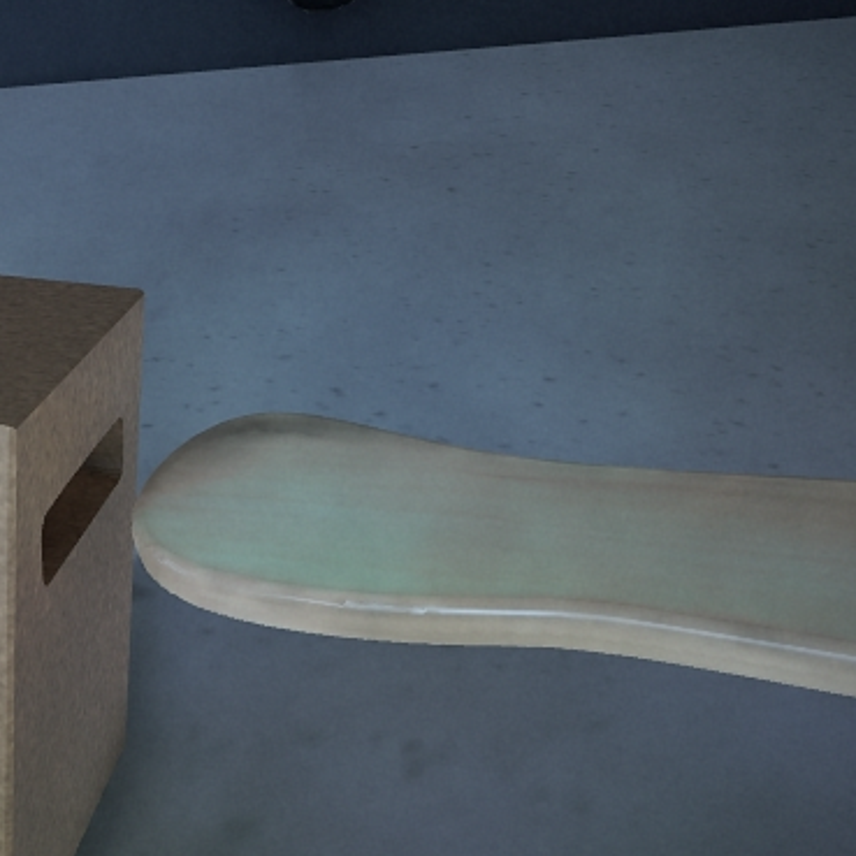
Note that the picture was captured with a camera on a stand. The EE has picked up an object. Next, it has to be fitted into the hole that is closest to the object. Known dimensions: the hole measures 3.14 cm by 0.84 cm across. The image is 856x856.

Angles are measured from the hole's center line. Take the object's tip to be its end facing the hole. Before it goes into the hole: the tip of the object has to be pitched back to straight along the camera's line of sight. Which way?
Toward the lens
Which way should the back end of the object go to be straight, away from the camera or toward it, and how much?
Away from the camera, 16 degrees.
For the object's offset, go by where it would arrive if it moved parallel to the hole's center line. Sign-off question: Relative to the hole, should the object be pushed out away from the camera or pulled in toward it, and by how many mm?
In toward the camera, 3 mm
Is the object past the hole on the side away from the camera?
Yes
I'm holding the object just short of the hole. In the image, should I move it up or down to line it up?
down
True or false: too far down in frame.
False
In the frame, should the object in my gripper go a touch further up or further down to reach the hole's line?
down
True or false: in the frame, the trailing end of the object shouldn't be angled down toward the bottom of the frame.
False
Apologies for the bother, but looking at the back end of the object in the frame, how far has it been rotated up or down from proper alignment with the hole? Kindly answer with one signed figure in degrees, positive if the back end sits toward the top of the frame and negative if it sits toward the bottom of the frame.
+2°
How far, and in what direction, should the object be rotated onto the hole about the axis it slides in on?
15 degrees clockwise
